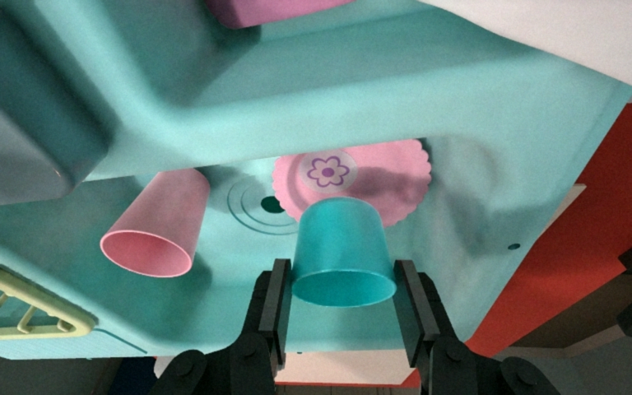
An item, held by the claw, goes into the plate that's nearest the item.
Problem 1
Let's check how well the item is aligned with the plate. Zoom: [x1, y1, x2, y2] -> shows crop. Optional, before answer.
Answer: [210, 80, 470, 340]
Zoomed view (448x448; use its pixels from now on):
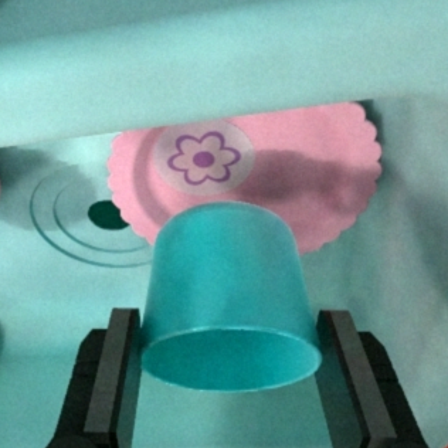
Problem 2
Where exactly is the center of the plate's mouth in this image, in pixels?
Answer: x=235, y=186
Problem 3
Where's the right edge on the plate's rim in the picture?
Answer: x=352, y=179
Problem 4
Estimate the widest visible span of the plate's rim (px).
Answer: 230
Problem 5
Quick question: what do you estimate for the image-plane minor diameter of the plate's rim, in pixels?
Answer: 165
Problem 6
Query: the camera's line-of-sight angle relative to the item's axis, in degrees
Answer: 56
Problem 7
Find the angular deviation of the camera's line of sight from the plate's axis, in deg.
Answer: 44
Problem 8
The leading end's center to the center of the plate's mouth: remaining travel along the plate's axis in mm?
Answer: 17.8 mm
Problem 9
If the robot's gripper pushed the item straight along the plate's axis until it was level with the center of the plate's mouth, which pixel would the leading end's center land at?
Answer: x=221, y=195
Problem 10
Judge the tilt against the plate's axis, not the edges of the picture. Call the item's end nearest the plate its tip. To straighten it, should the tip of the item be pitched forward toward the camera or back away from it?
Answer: The tip should be pitched back away from the camera.
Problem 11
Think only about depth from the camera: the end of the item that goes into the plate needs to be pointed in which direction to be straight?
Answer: Away from the camera
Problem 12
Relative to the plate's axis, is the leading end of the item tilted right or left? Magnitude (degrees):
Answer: 1° right
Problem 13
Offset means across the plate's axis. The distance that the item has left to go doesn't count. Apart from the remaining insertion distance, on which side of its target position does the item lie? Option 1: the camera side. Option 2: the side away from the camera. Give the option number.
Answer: 2
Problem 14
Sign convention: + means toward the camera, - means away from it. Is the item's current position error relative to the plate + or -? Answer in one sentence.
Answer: The error is -.
